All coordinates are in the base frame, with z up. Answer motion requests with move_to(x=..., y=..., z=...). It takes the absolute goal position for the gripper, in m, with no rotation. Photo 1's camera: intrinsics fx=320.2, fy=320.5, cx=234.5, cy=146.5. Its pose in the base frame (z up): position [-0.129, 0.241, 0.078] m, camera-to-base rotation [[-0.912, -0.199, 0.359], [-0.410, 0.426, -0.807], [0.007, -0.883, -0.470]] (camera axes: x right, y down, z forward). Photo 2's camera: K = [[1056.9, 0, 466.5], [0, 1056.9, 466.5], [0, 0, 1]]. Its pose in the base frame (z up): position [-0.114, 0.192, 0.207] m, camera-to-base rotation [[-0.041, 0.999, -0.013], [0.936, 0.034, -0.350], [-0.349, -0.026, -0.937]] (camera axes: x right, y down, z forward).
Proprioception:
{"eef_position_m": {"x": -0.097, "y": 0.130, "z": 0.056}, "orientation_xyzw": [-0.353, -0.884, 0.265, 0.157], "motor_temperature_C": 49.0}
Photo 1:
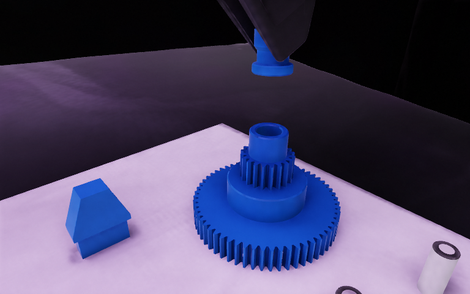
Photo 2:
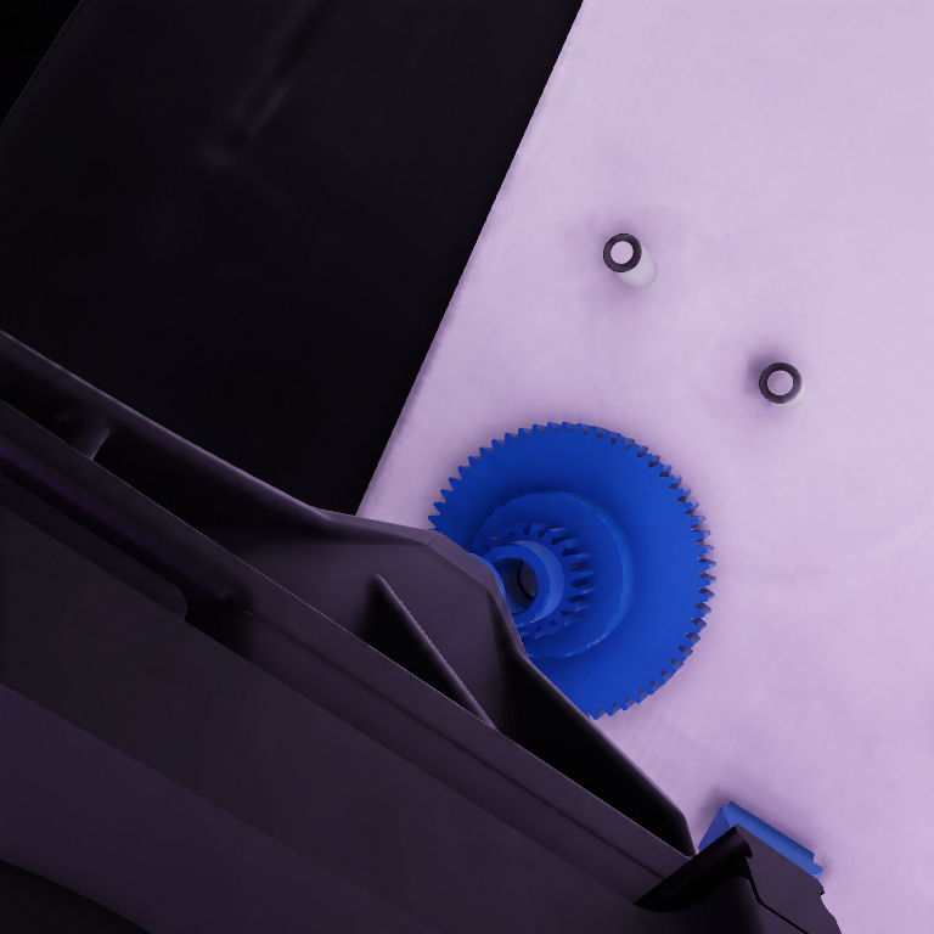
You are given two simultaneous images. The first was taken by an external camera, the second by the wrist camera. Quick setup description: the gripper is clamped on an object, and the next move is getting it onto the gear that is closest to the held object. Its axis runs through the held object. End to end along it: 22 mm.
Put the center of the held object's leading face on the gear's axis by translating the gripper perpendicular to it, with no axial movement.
move_to(x=-0.097, y=0.130, z=0.056)
